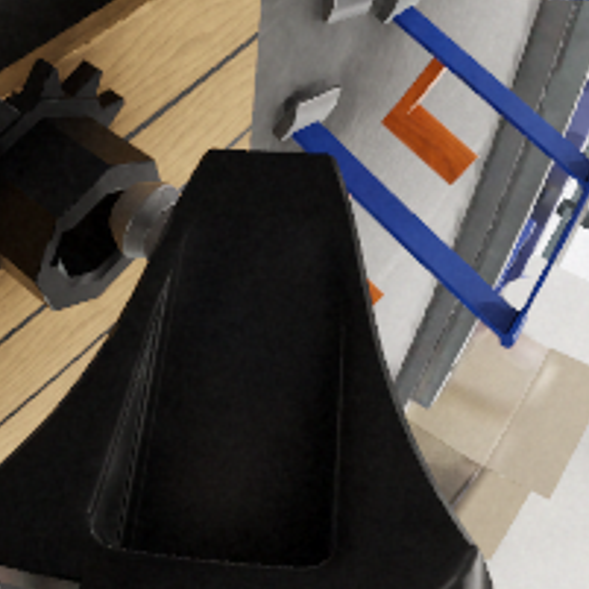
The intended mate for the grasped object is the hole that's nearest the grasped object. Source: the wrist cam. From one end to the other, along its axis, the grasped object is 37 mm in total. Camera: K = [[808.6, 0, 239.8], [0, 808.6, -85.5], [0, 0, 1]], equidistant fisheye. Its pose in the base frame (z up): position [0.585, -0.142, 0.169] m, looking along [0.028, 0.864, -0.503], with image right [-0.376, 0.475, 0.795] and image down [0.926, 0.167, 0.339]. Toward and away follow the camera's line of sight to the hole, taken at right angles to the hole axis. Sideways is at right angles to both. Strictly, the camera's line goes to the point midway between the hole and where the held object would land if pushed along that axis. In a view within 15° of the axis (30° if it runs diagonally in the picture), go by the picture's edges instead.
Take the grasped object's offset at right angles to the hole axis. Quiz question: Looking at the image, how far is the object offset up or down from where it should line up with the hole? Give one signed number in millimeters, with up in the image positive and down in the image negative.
+9 mm
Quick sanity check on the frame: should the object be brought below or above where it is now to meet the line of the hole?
Below
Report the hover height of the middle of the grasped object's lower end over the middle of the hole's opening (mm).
6 mm
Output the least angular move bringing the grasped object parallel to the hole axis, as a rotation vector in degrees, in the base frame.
[0, 1, 0]
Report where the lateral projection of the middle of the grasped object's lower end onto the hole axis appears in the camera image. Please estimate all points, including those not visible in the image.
(121, 255)
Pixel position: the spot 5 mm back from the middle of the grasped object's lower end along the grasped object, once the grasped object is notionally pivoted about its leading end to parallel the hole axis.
(148, 220)
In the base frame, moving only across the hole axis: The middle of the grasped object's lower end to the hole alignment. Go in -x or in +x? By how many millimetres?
+x, 12 mm
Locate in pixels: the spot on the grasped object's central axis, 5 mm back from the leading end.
(148, 219)
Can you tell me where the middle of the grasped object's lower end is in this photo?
(128, 206)
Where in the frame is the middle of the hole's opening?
(99, 238)
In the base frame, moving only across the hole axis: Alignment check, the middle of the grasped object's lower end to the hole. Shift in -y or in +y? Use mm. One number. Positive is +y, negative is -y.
+5
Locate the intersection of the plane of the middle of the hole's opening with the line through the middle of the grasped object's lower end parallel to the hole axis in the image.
(104, 190)
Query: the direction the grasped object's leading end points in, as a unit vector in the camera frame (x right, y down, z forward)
[-0.81, -0.32, 0.50]
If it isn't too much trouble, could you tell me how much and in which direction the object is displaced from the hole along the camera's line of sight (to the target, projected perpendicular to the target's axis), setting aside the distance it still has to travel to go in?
10 mm toward the camera
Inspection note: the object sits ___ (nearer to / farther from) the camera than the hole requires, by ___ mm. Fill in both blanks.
Nearer to, 10 mm
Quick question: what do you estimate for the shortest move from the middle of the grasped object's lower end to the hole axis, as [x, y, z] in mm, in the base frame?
[12.5, 4.8, 0.0]
